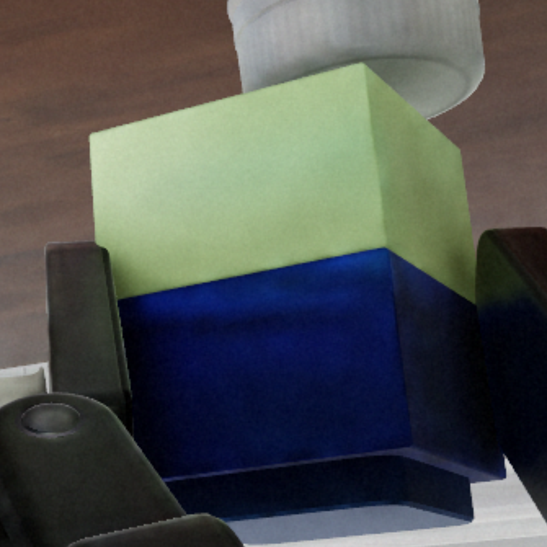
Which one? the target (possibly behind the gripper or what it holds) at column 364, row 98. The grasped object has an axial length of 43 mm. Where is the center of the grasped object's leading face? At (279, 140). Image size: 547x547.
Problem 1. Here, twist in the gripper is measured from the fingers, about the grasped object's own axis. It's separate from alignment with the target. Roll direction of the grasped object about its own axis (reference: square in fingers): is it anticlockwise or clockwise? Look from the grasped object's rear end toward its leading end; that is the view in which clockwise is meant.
Anticlockwise
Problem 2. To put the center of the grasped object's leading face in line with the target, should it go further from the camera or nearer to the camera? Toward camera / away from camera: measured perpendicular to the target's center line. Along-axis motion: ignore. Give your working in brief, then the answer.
Leading end at (279, 140), target at (364, 98)
Gap along the axis ≈ 6.0 mm
Pushed straight on, it lands at (274, 91)
Its miss has a component of 18.8 px nearer to the camera
Scale that way ≈ 3.16 px/mm
Offset = 18.8 / 3.16 = 5.9 mm
=> Further
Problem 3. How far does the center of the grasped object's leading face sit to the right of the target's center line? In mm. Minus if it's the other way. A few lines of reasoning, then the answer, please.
Leading end at (279, 140), target at (364, 98)
Gap along the axis ≈ 6.0 mm
Pushed straight on, it lands at (274, 91)
Its miss has a component of 89.0 px to the left
Scale that way ≈ 8.83 px/mm
Offset = 89.0 / 8.83 = 10.1 mm
=> -10.1
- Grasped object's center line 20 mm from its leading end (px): (297, 312)
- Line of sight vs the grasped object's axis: 70 degrees
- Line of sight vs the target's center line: 69 degrees
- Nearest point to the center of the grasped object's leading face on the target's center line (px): (370, 146)
